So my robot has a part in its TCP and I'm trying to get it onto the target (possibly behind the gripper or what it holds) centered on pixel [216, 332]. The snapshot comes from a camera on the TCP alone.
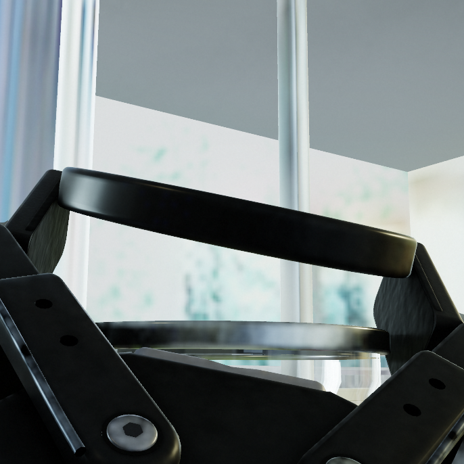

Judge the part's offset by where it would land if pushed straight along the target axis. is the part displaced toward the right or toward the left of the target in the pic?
toward the right
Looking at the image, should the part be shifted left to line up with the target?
Yes
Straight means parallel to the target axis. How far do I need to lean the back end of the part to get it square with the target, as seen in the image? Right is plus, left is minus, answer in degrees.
-11°
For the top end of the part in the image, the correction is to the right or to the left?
left
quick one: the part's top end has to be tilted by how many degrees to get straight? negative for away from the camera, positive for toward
-13°
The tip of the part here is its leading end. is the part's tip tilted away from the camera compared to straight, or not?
yes
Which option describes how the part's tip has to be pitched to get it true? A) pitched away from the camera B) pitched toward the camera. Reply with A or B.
B
